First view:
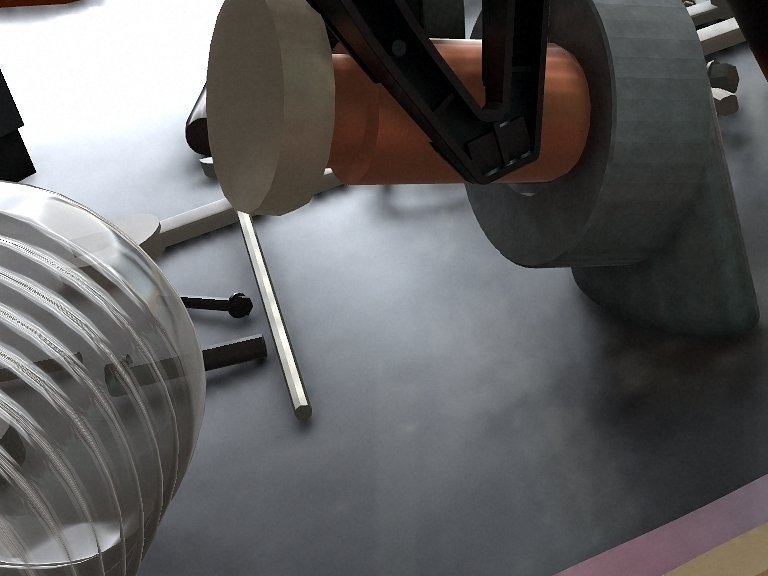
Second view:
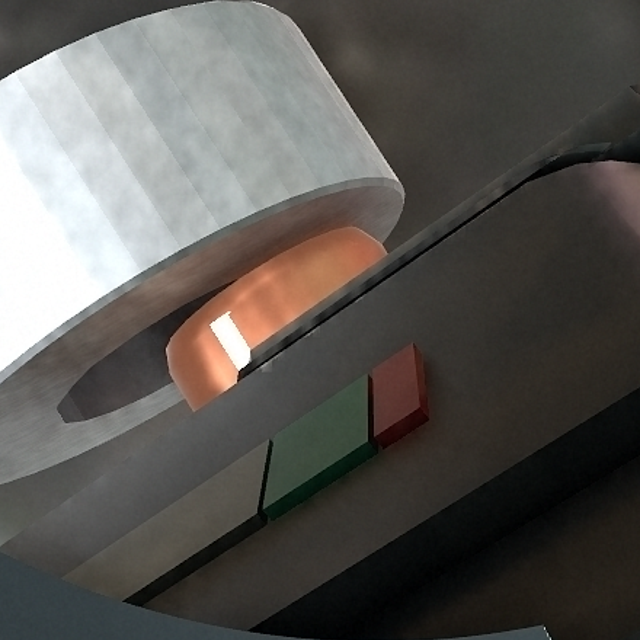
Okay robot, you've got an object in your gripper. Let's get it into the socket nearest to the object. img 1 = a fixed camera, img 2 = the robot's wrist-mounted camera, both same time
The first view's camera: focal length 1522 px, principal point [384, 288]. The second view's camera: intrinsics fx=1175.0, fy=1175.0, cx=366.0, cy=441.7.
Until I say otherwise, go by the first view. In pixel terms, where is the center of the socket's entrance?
[527, 116]
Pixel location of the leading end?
[555, 112]
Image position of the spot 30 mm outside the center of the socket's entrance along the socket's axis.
[389, 114]
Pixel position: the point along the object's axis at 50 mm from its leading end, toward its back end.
[308, 111]
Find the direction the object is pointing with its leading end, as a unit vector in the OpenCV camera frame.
[0.91, -0.04, 0.42]
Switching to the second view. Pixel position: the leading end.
[265, 293]
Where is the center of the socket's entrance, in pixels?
[178, 347]
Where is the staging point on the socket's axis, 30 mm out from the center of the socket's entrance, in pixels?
[327, 581]
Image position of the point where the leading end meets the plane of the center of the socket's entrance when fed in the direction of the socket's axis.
[259, 284]
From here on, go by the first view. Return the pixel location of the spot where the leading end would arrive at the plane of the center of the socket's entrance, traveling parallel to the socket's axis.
[560, 112]
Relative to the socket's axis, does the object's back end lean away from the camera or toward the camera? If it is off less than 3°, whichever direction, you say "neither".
neither
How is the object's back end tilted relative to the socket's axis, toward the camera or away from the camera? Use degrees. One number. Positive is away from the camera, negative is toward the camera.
0.4
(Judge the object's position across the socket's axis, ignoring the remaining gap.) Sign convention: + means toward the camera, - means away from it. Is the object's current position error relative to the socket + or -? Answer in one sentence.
The error is +.
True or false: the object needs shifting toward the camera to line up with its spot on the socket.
False
